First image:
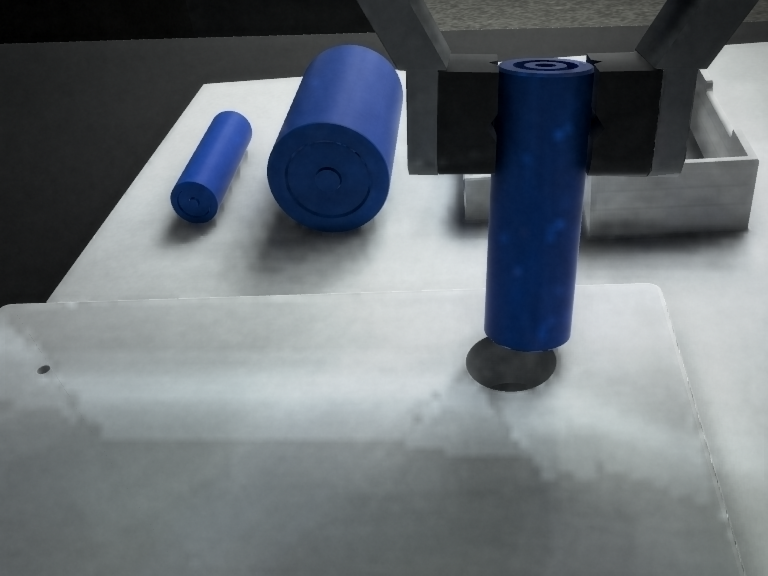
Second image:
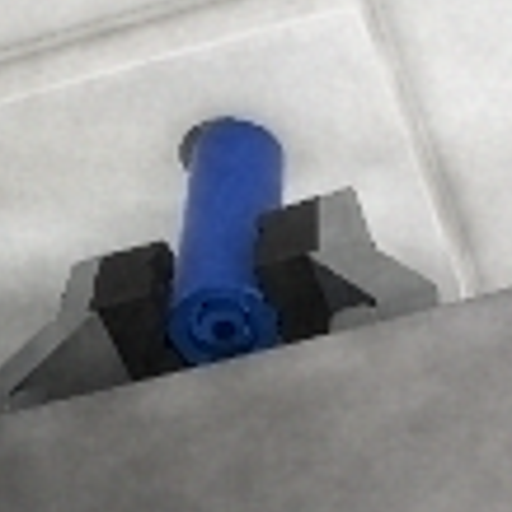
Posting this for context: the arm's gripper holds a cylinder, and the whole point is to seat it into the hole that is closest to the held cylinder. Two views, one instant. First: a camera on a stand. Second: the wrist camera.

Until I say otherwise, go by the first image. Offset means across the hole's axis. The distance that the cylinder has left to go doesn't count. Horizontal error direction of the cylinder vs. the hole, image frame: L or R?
R

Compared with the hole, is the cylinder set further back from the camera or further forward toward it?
Further back

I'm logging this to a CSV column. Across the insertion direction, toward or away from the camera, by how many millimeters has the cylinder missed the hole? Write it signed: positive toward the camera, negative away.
-2.4

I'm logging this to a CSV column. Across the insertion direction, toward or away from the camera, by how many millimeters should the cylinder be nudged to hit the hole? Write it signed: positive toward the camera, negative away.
2.4

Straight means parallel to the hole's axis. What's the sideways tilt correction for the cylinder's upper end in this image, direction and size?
Left, 4.4°

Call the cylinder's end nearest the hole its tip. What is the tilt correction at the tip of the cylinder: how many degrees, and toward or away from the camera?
11.7° away from the camera

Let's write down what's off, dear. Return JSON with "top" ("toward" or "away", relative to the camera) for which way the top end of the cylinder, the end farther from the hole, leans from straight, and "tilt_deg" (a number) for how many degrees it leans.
{"top": "away", "tilt_deg": 11.7}

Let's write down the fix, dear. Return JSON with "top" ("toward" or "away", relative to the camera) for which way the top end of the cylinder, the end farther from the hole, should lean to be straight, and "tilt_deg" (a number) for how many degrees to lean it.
{"top": "toward", "tilt_deg": 11.7}
